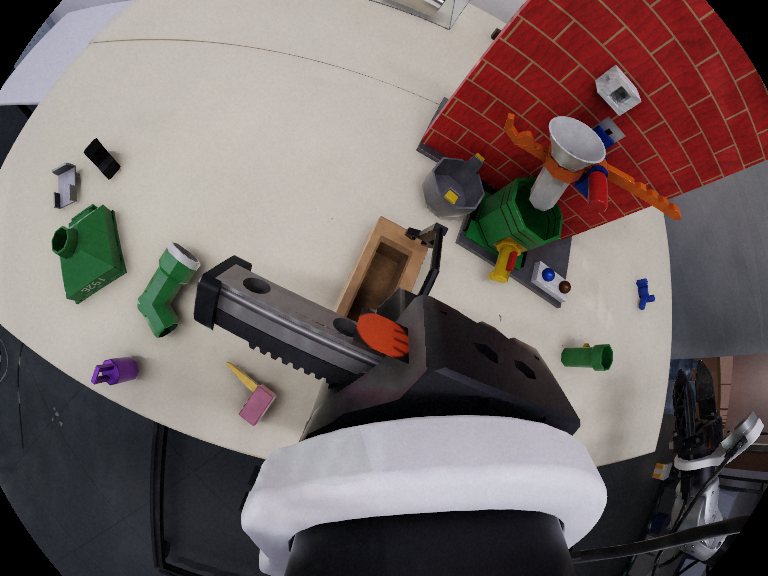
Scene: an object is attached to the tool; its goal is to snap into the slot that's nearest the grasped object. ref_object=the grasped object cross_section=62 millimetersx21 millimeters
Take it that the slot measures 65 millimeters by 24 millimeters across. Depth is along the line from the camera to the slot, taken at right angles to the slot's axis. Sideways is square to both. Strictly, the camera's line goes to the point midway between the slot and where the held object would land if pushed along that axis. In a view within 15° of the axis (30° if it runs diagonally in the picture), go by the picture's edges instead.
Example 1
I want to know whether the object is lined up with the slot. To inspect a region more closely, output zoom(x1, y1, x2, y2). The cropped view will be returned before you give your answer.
zoom(300, 160, 540, 400)
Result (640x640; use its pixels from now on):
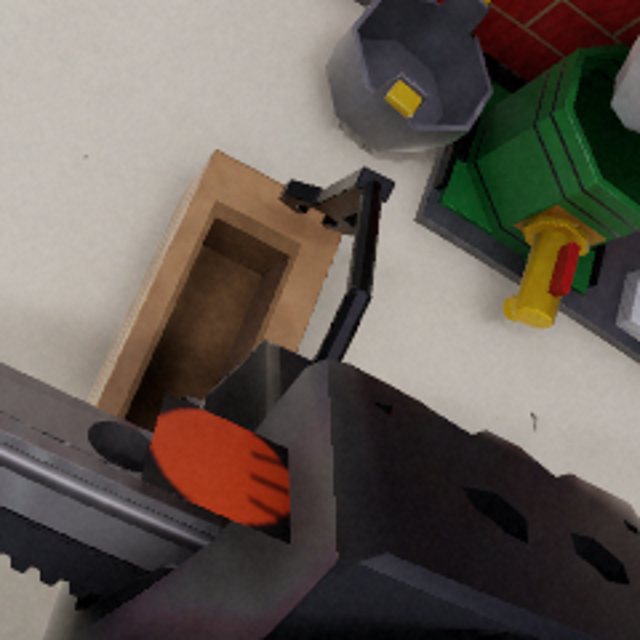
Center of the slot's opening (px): x=208, y=340
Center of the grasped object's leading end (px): x=265, y=313
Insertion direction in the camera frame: [-0.29, 0.15, 0.95]
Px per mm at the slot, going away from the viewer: 3.6
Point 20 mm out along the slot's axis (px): x=230, y=328
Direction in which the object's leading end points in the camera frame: [-0.10, -0.06, 0.99]
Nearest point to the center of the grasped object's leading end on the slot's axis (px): x=223, y=332
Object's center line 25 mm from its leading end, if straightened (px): x=302, y=293
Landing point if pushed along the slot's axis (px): x=247, y=323
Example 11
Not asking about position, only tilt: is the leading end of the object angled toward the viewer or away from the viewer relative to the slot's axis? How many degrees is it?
15.7 degrees away
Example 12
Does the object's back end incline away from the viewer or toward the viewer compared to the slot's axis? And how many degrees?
15.7 degrees toward
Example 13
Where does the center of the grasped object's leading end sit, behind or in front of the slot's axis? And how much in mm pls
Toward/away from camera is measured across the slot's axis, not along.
12.2 mm behind
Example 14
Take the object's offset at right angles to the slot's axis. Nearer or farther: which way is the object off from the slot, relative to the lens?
Farther
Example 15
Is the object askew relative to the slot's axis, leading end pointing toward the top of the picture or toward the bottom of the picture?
Up
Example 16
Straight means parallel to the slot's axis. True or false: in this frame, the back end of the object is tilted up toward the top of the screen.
False
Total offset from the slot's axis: 12.3 mm
